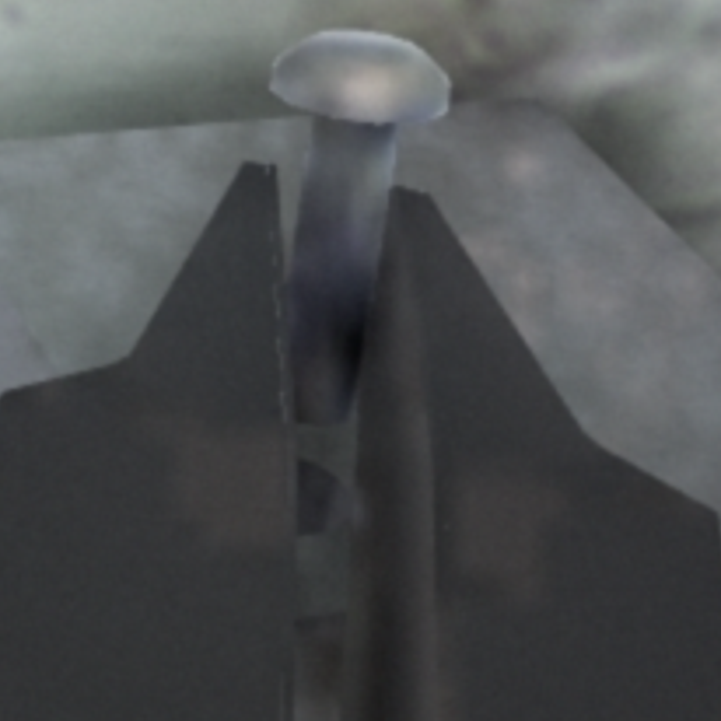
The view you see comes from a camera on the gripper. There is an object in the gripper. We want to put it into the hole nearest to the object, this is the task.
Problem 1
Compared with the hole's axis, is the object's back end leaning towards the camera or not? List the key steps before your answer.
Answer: If it were straight, the object would be seen about 57° from end-on
It's seen about 65° from end-on
Its back end leans 65 - 57 = 8° away from the camera, so its leading end points towards the camera
Final answer: no
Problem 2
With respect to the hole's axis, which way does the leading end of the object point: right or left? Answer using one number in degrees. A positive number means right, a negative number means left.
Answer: 4
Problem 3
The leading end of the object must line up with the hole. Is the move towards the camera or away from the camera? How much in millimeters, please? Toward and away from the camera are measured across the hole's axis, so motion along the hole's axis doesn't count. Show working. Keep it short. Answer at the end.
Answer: Leading end at [312, 408], hole at [285, 495]
Gap along the axis ≈ 2.2 mm
Pushed straight in, it lands at [304, 441]
Its miss has a component of 56.5 px away from the camera
Scale that way ≈ 10.91 px/mm
Offset = 56.5 / 10.91 = 5.2 mm
Final answer: towards, 5.2 mm
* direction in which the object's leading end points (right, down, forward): [-0.13, 0.93, 0.35]
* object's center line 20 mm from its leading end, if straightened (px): [391, 78]
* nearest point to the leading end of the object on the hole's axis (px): [293, 461]
